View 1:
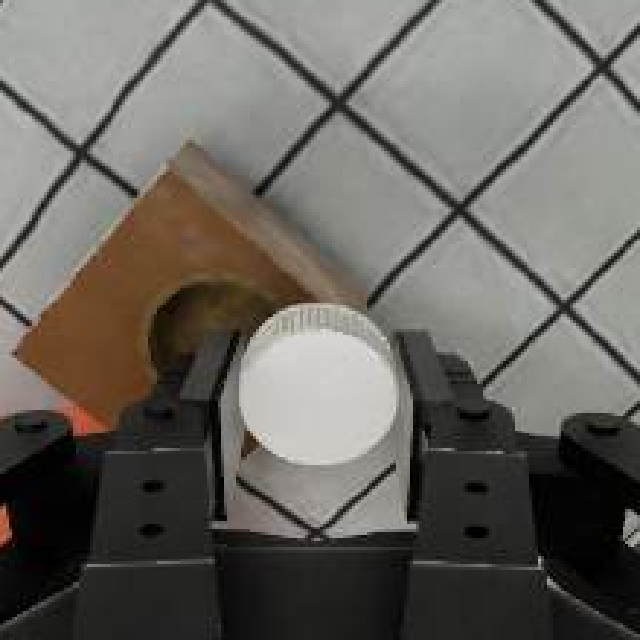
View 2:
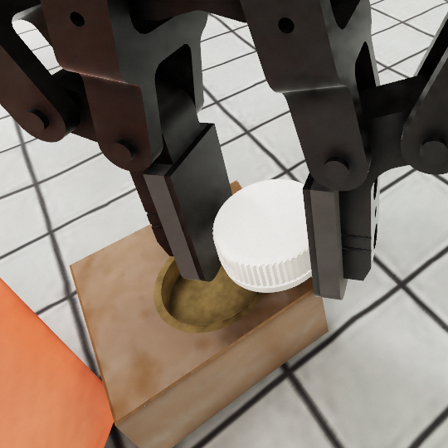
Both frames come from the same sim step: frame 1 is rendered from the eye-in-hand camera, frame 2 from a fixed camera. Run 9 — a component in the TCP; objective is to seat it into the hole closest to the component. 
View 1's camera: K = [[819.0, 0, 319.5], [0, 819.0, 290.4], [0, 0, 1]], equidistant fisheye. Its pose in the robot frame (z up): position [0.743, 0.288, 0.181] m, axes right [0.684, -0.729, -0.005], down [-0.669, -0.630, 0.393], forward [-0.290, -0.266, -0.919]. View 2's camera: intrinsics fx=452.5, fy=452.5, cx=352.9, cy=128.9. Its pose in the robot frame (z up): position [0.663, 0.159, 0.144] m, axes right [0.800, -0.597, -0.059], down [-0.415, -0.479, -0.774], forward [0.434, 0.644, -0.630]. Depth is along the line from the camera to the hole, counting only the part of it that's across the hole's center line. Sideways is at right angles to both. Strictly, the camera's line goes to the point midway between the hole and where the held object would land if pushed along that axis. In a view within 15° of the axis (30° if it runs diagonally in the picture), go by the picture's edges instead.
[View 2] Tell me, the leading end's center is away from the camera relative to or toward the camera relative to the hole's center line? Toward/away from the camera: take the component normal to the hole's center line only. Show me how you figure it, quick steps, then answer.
View 2: leading end at (276, 245), hole at (214, 275)
View 1: leading end at (318, 371), hole at (219, 347)
Let g be the gap along the axis, d the offset away from view 2's camera, and s the offset to the right in view 2
s ≈ 18.6 mm
In view 2 it looks -0.5 mm out along the axis: 0.62 g + 0.78 d - 0.08 s = -0.5
In view 1 it looks -0.3 mm out along the axis: 0.47 g - 0.54 d - 0.69 s = -0.3
Solving: g = 14.7 mm, d = -10.4 mm
=> Toward
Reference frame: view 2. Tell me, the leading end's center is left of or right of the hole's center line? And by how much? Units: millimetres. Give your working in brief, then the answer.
Leading end at (276, 245), hole at (214, 275)
Gap along the axis ≈ 14.8 mm
Pushed straight in, it lands at (284, 276)
Its miss has a component of 65.9 px right
Scale that way ≈ 3.55 px/mm
Offset = 65.9 / 3.55 = 18.6 mm
=> 18.6 mm right
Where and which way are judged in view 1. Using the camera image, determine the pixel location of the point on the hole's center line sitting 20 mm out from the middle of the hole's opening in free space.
(207, 395)
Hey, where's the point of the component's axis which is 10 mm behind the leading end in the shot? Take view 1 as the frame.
(318, 395)
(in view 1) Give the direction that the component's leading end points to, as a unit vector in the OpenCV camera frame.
[0.00, -0.36, 0.93]
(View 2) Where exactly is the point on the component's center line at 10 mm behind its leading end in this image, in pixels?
(270, 221)
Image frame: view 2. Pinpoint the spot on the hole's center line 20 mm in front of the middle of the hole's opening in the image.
(195, 233)
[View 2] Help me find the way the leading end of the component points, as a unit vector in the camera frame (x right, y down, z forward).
[0.05, 0.79, 0.61]
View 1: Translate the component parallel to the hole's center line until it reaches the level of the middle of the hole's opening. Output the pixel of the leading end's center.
(318, 337)
